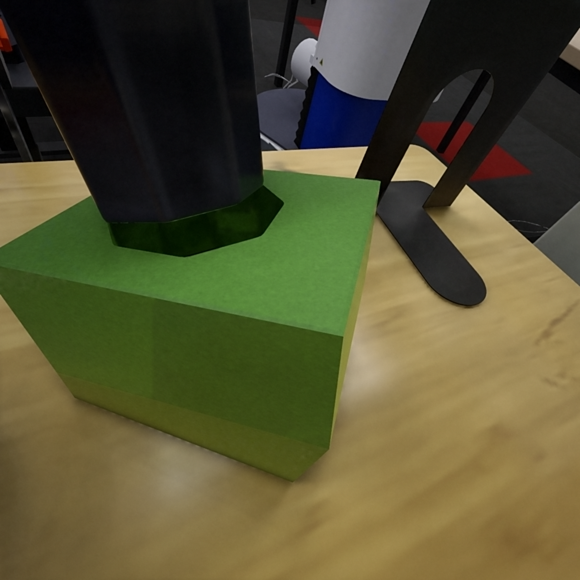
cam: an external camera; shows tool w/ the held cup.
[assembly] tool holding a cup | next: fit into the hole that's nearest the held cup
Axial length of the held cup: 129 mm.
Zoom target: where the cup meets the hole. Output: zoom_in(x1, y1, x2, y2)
zoom_in(10, 0, 370, 360)
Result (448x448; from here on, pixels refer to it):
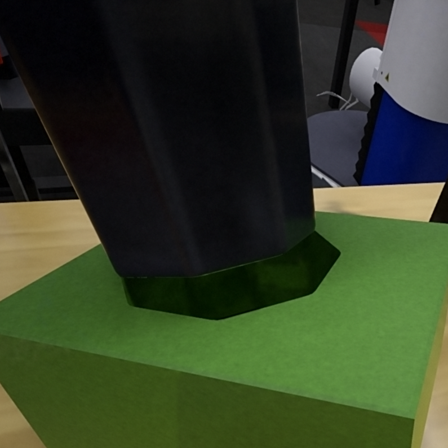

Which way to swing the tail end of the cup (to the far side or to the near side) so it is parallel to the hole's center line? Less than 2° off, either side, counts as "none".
Near side

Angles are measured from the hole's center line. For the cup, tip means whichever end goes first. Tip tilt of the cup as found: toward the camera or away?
As found, the tip is tilted 10° toward the camera.
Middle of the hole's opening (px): (231, 259)
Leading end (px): (217, 245)
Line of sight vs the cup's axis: 77°
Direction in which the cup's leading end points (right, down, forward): [0.12, 0.85, 0.51]
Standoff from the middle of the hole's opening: 5.2 mm
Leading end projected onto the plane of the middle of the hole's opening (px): (221, 262)
